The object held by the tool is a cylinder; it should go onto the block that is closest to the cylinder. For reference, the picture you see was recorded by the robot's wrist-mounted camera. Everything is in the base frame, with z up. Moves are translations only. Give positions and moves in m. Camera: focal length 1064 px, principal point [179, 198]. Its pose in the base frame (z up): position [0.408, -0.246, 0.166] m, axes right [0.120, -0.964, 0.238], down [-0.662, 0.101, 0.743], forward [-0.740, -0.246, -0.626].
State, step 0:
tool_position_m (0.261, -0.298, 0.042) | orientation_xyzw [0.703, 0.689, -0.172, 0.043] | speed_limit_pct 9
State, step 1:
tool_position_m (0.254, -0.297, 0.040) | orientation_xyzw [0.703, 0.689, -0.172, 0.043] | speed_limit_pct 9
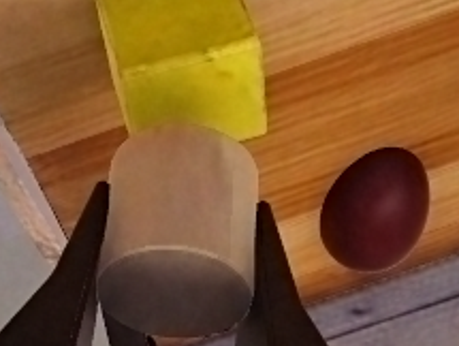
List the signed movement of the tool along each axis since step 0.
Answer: (-0.007, 0.001, -0.002)

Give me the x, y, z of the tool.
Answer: (0.254, -0.297, 0.040)

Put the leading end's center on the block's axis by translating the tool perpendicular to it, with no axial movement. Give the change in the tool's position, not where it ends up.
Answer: (0.001, -0.007, 0.000)
